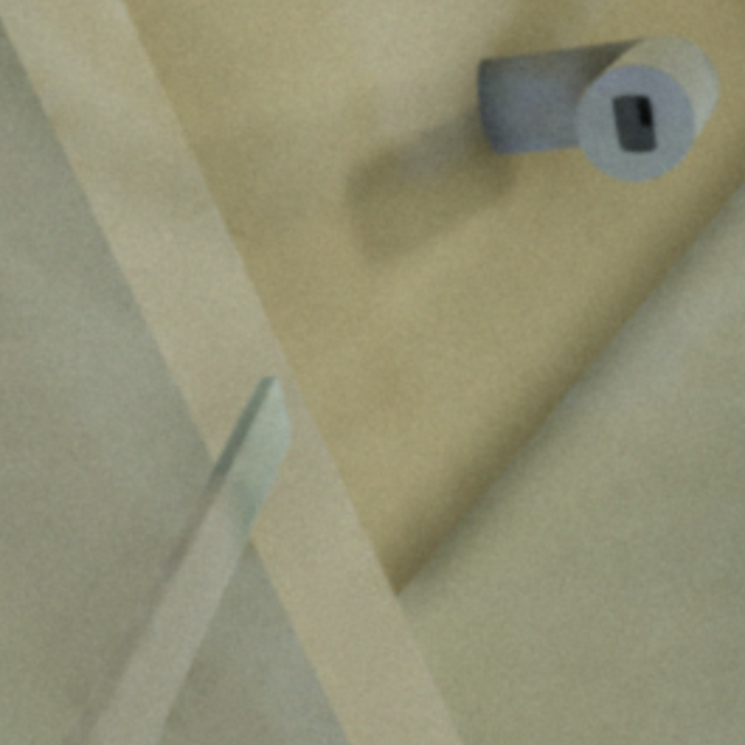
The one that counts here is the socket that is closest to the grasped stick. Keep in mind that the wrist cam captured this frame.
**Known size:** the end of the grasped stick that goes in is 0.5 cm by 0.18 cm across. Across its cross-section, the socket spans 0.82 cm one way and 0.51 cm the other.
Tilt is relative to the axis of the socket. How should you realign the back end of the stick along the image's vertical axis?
Tilt it up

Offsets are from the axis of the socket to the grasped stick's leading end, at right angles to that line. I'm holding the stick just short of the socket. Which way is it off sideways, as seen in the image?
Left.

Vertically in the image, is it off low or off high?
High

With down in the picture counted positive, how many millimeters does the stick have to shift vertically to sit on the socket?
3.2 mm

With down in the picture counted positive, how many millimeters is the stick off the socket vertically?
-3.2 mm

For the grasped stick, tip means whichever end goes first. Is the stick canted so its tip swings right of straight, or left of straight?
Left

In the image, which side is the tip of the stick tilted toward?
Left

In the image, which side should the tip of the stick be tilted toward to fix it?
Right
